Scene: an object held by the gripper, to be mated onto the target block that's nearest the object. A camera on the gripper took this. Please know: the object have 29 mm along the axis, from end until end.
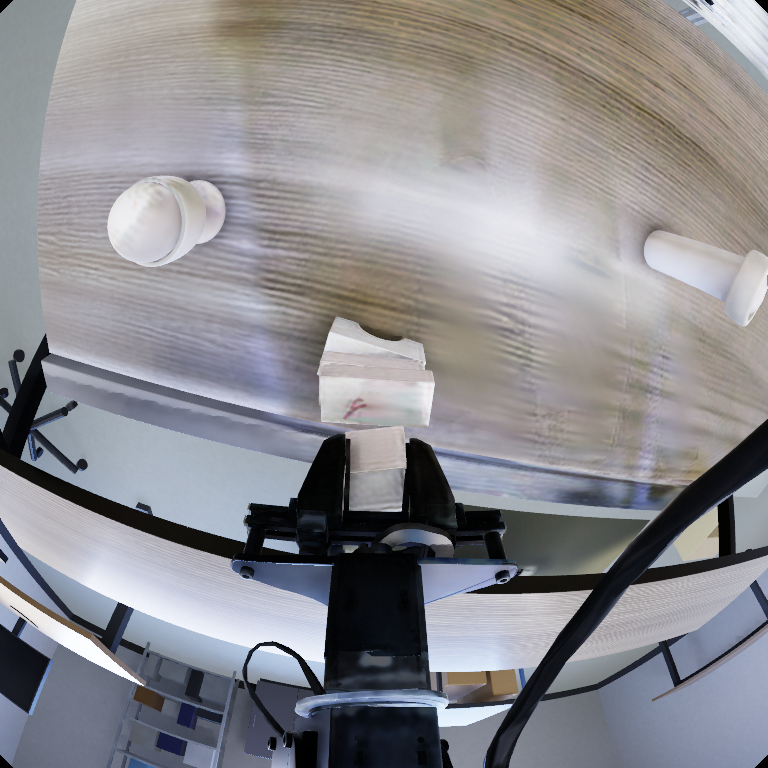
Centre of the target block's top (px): [375, 403]
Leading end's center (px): [377, 450]
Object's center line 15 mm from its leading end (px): [377, 471]
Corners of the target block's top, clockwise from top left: [319, 376], [435, 383], [428, 428], [320, 422]
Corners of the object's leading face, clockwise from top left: [344, 431], [403, 424], [408, 467], [354, 472]
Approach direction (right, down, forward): [0.02, -0.49, 0.87]
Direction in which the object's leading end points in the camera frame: [-0.01, -0.51, 0.86]
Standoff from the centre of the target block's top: 22.6 mm
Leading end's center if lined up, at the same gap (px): [374, 429]
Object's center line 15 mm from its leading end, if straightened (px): [376, 470]
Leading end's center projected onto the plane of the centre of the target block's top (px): [379, 424]
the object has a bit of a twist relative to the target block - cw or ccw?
ccw
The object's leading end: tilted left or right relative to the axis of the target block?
Left
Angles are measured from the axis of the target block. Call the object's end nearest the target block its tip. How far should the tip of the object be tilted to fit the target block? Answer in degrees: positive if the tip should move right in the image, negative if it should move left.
+2°
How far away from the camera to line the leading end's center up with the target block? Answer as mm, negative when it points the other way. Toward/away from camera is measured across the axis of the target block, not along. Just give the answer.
-13.0
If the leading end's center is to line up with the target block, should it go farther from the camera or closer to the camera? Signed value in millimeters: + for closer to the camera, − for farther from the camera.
+13.0
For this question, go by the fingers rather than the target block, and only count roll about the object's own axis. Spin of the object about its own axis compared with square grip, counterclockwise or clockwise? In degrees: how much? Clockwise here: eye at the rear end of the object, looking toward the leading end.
11° counterclockwise
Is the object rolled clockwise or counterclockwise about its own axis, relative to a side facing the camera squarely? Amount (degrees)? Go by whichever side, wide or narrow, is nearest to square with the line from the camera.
9° counterclockwise
